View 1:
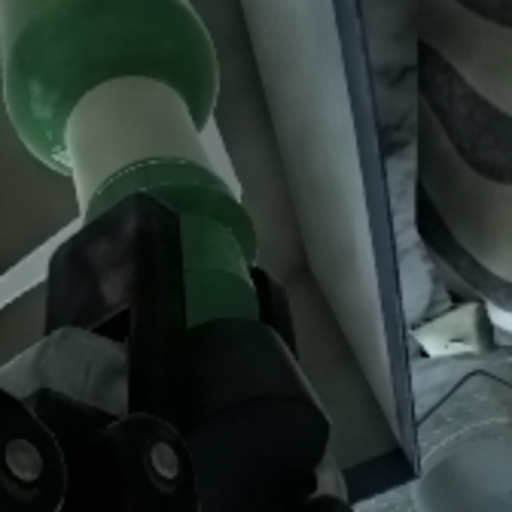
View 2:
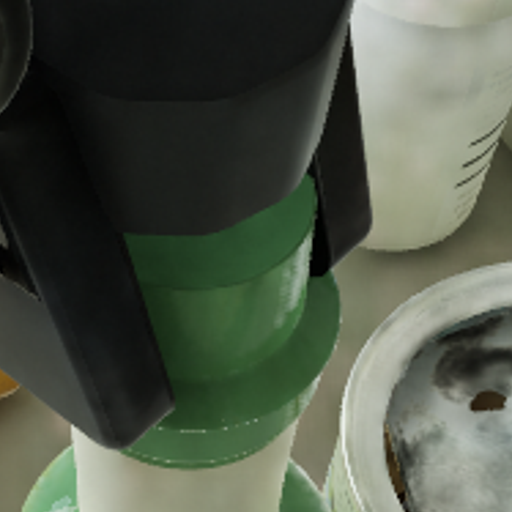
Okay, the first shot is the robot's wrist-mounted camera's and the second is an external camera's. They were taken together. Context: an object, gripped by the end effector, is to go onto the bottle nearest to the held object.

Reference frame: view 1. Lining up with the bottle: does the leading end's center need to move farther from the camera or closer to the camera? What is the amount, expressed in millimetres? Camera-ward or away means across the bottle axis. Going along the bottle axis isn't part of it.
2 mm closer
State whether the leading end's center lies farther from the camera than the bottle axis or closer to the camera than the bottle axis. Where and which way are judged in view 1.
farther
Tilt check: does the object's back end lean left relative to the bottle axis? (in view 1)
no
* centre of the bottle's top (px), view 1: [192, 324]
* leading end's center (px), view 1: [212, 380]
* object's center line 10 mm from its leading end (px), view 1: [235, 432]
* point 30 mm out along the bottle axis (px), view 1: [247, 490]
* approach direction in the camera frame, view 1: [-0.22, -0.67, 0.71]
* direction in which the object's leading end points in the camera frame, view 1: [-0.28, -0.65, 0.71]
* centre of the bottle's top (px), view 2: [192, 194]
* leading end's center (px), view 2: [167, 122]
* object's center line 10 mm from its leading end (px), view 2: [172, 27]
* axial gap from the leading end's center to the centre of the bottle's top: 9 mm
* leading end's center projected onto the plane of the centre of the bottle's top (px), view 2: [165, 201]
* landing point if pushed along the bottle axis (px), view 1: [197, 335]
